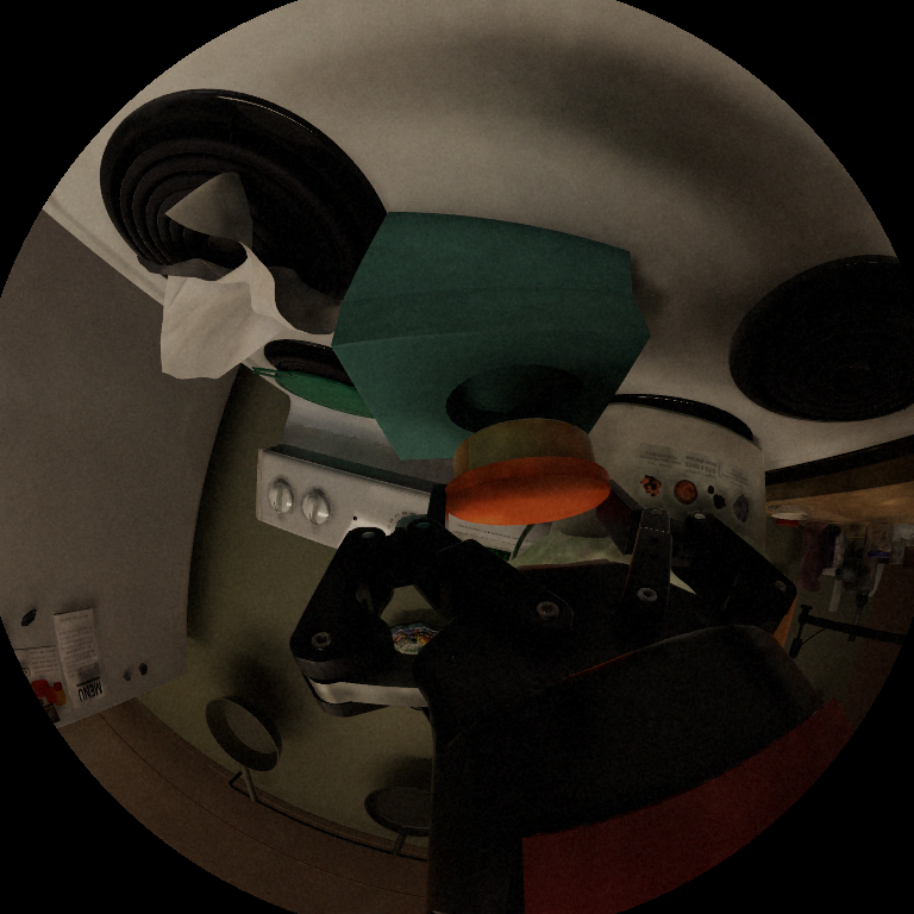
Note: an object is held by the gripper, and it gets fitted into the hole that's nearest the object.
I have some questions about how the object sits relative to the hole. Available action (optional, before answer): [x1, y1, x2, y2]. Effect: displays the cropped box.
[370, 290, 670, 590]
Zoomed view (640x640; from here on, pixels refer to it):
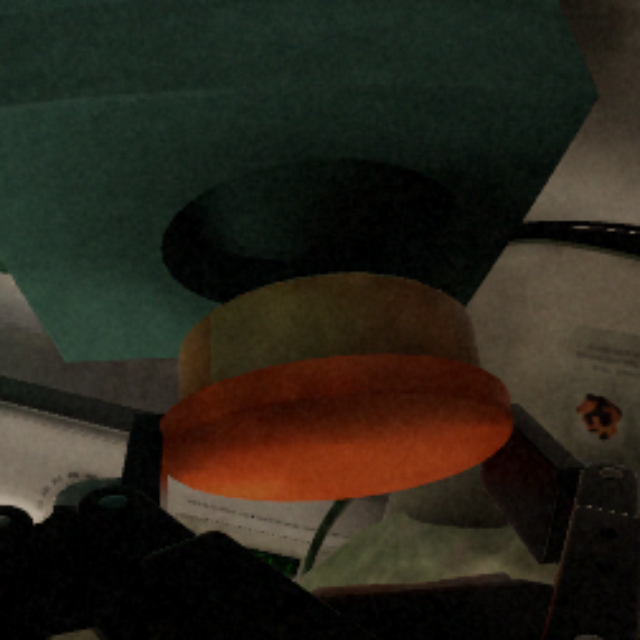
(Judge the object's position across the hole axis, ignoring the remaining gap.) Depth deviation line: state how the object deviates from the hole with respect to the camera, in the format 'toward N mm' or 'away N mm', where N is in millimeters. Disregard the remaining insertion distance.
away 10 mm
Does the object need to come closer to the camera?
Yes.
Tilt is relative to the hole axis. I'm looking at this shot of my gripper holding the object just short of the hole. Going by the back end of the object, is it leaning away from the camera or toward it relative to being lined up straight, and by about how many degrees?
Toward the camera, 4°
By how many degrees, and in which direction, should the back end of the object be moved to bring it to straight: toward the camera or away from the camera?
4°, away from the camera
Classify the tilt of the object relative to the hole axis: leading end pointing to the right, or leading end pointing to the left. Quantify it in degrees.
1° left
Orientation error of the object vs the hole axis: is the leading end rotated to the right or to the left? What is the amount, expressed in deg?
1° left
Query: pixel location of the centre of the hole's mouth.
(315, 249)
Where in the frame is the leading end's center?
(326, 346)
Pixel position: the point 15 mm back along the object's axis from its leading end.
(332, 406)
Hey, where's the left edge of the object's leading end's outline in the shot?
(184, 361)
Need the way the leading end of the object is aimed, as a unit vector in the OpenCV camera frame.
[-0.01, -0.90, 0.43]
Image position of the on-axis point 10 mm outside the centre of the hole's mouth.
(319, 288)
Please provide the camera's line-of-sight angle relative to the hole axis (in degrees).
61
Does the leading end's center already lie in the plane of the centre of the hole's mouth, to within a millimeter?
No
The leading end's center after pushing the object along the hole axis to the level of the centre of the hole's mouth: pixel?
(318, 269)
